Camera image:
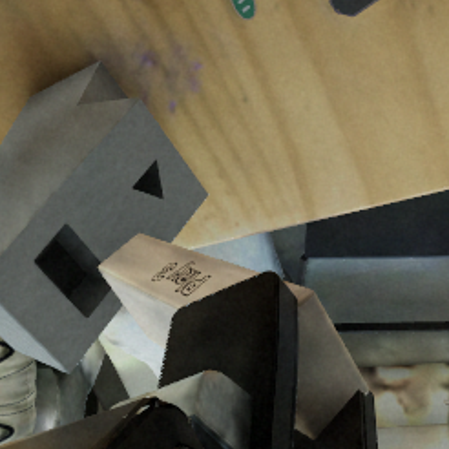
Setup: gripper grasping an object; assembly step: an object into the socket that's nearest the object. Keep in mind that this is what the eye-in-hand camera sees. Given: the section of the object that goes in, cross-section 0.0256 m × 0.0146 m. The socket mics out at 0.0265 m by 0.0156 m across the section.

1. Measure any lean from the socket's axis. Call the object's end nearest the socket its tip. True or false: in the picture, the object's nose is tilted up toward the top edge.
True

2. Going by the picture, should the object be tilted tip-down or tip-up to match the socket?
tip-down

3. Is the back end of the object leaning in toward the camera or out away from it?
toward

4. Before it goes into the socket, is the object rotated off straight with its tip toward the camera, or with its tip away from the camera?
It's rotated with its tip away from the camera.

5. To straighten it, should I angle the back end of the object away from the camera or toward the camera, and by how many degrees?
Away from the camera, 13 degrees

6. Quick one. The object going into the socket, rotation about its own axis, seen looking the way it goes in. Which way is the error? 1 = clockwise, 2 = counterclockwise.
1

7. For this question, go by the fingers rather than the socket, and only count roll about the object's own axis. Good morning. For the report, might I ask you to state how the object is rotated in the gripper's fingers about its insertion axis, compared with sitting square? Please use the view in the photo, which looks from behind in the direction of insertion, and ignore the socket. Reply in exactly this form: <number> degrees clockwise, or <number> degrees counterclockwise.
8 degrees clockwise
